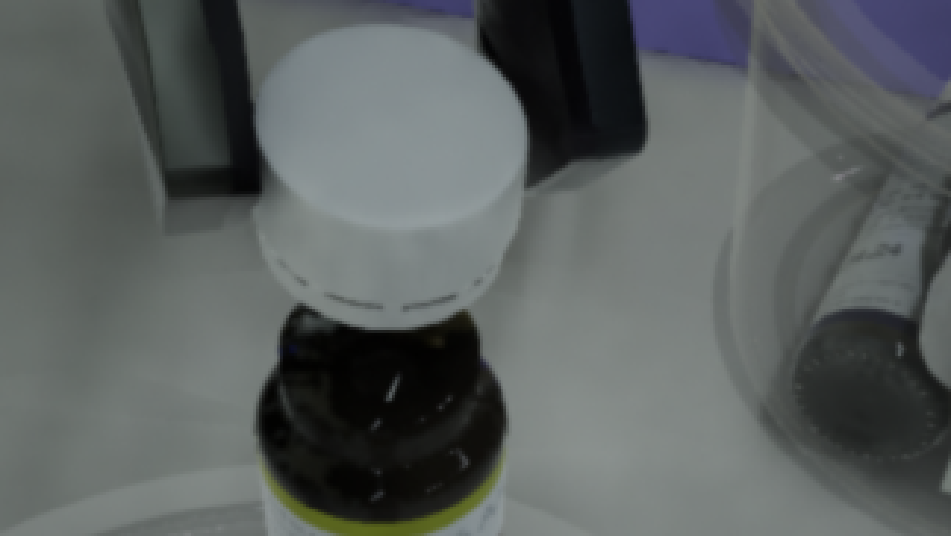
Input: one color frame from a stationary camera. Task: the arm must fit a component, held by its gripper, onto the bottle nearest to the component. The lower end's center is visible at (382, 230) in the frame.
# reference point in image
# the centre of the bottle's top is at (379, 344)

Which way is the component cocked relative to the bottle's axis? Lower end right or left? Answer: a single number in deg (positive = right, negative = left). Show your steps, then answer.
Lower end at (382, 230)
10 mm back along its center line: (390, 150)
If it were straight, that would be at (380, 137)
The difference has a component of 9.6 px right
At about 12.75 px/mm, that's 9.6 / 12.75 = 0.8 mm
Its upper end leans asin(0.8 / 10) = 5° that way, so its lower end points left
So: -5

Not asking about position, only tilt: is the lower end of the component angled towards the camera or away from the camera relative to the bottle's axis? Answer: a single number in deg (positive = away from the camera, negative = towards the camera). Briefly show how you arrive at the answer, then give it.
If it were straight, the component would be seen about 47° from end-on
It's seen about 39° from end-on
Its upper end leans 47 - 39 = 8° towards the camera, so its lower end points away from the camera
So: 8

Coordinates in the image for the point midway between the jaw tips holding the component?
(383, 195)

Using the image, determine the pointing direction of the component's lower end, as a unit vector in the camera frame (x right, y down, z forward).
[-0.15, 0.50, 0.85]

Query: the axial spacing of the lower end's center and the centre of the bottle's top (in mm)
13.6 mm

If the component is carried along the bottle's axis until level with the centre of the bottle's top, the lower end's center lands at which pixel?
(385, 341)
